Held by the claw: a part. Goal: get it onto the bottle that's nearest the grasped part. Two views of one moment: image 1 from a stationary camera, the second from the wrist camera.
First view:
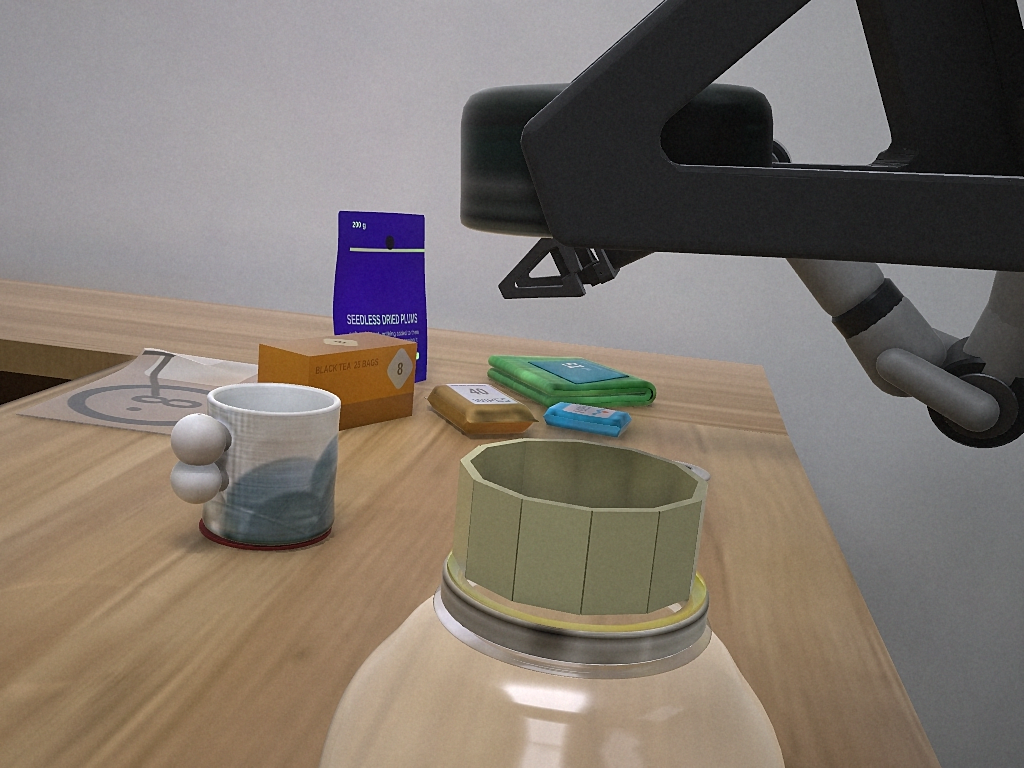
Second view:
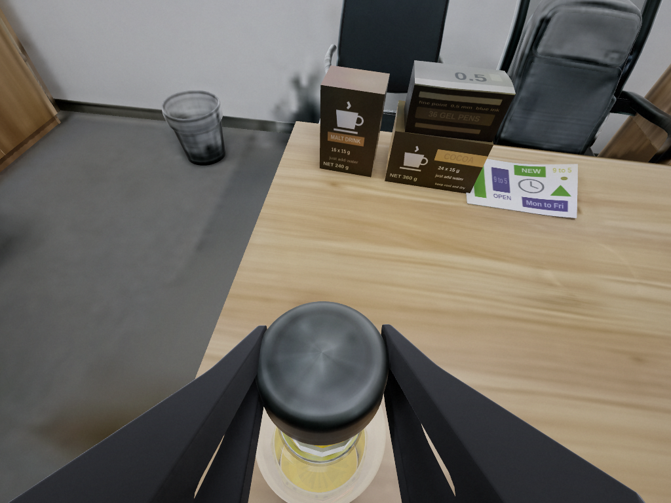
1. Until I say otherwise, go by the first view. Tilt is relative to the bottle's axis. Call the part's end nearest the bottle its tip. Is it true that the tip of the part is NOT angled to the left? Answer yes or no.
yes

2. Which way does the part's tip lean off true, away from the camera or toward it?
Away

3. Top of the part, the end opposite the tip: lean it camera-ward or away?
Away

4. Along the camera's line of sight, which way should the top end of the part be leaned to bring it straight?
Away from the camera

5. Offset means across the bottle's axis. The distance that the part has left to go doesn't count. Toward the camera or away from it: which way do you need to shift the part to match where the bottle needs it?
Away

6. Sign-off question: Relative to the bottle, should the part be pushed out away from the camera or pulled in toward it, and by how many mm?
Out away from the camera, 1 mm
